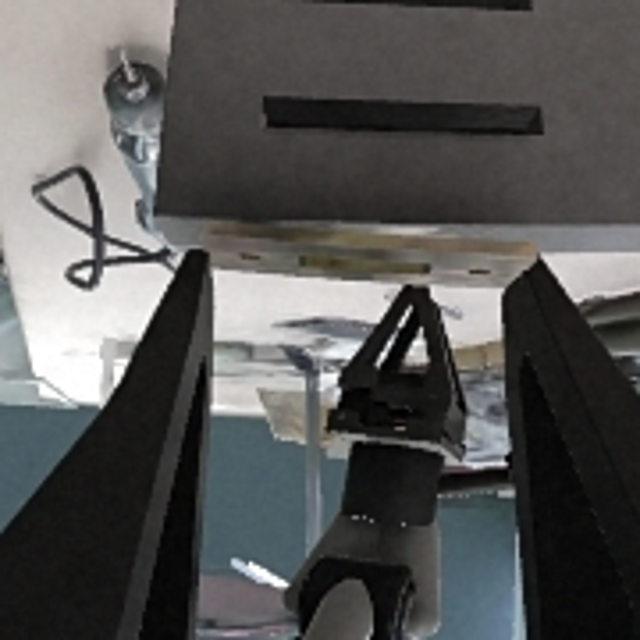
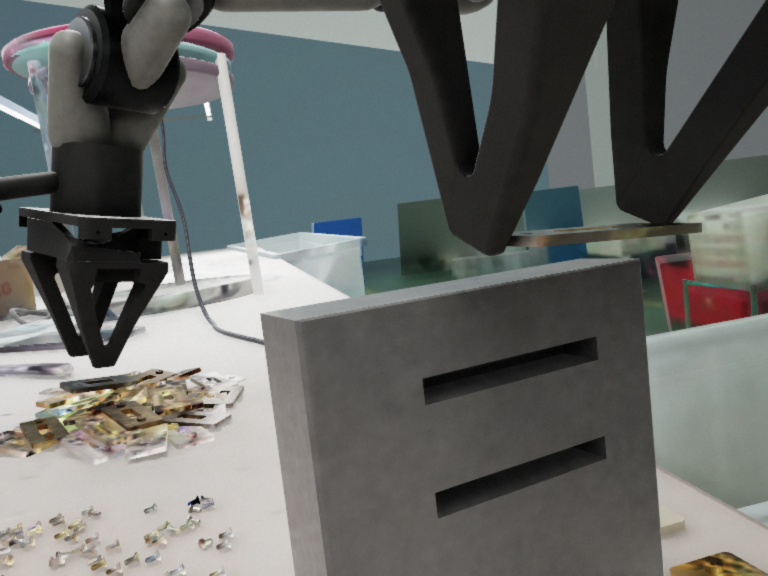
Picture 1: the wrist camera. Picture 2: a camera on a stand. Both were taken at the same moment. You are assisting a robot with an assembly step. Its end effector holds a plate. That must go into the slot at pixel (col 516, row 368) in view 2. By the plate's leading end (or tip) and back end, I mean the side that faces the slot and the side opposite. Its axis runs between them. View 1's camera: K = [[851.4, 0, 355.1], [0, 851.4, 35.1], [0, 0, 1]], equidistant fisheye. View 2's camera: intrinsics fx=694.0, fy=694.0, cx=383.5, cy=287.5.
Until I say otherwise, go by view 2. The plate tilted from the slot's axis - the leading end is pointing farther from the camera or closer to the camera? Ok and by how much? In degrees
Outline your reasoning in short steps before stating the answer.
If it were straight, the plate would be seen about 42° from end-on
It's seen about 43° from end-on
Its back end leans 43 - 42 = 1° farther from the camera, so its leading end points closer to the camera
Answer: 1° closer
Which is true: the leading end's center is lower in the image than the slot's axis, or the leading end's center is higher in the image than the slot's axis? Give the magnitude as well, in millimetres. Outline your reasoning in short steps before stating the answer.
Leading end at (553, 233), slot at (516, 368)
Gap along the axis ≈ 7.2 mm
Pushed straight in, it lands at (532, 234)
Its miss has a component of 134.8 px up in the image
Scale that way ≈ 4.39 px/mm
Offset = 134.8 / 4.39 = 30.7 mm
Answer: 30.7 mm higher
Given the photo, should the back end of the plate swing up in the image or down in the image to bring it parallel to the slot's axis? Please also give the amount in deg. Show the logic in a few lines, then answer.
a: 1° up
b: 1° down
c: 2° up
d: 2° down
Leading end at (553, 233)
20 mm back along its center line: (625, 233)
If it were straight, that would be at (624, 229)
The difference has a component of 3.7 px down in the image
At about 5.15 px/mm, that's 3.7 / 5.15 = 0.7 mm
Its back end leans asin(0.7 / 20) = 2° that way, so its leading end points up in the image
Answer: c
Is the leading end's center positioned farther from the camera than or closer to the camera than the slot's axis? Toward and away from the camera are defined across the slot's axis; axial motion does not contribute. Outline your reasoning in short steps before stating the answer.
View 2: leading end at (553, 233), slot at (516, 368)
View 1: leading end at (361, 275), slot at (405, 116)
Let g be the gap along the axis, d the offset away from view 2's camera, and s the offset downward in view 2
s ≈ -30.7 mm
In view 2 it looks 2.1 mm out along the axis: 0.64 g + 0.76 d + 0.11 s = 2.1
In view 1 it looks 1.4 mm across the axis (right is positive): -1.0 d - 0.09 s = 1.4
Solving: g = 6.9 mm, d = 1.4 mm
Answer: farther
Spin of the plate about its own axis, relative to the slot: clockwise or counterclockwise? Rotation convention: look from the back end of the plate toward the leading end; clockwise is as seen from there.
clockwise
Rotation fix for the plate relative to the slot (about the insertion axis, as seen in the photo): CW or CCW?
CCW
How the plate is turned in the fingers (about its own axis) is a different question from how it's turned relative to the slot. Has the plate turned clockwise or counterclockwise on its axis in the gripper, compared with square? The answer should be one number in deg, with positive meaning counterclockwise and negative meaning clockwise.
-4
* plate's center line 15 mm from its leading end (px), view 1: (367, 250)
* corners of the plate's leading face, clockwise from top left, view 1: (213, 257), (507, 276), (507, 289), (212, 269)
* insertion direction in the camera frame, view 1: [-0.07, 0.45, 0.89]
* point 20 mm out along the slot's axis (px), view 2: (580, 382)
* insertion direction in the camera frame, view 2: [-0.47, -0.04, 0.88]
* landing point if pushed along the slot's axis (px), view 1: (357, 283)
